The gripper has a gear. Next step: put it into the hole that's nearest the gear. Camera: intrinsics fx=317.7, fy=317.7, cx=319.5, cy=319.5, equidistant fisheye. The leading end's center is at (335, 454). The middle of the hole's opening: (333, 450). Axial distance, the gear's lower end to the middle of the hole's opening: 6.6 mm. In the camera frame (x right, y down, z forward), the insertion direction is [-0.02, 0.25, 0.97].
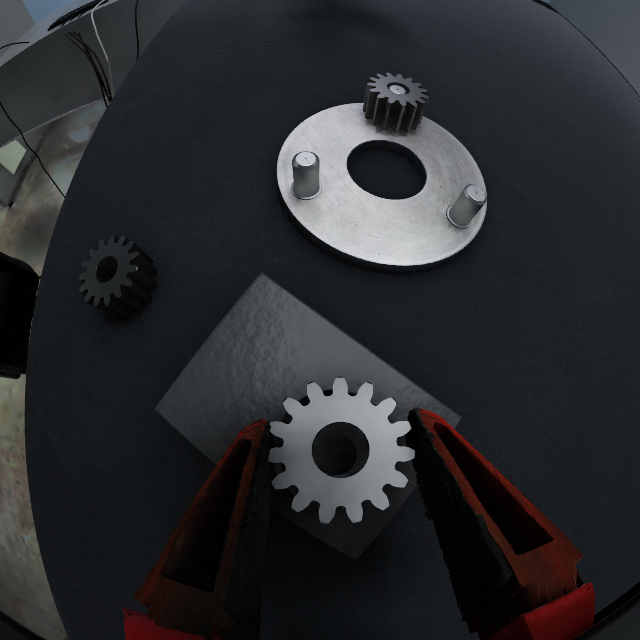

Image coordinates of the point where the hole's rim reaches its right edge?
(395, 448)
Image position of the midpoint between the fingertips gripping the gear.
(337, 435)
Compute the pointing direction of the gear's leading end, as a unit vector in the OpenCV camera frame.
[-0.01, 0.46, 0.89]
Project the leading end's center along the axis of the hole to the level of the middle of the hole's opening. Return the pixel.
(334, 451)
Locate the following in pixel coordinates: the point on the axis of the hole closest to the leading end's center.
(334, 453)
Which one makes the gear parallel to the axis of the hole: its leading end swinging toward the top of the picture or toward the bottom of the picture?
Up
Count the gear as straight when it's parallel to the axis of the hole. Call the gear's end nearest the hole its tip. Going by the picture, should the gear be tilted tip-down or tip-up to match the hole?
tip-up
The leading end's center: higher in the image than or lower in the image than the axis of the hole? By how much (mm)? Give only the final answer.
0 mm
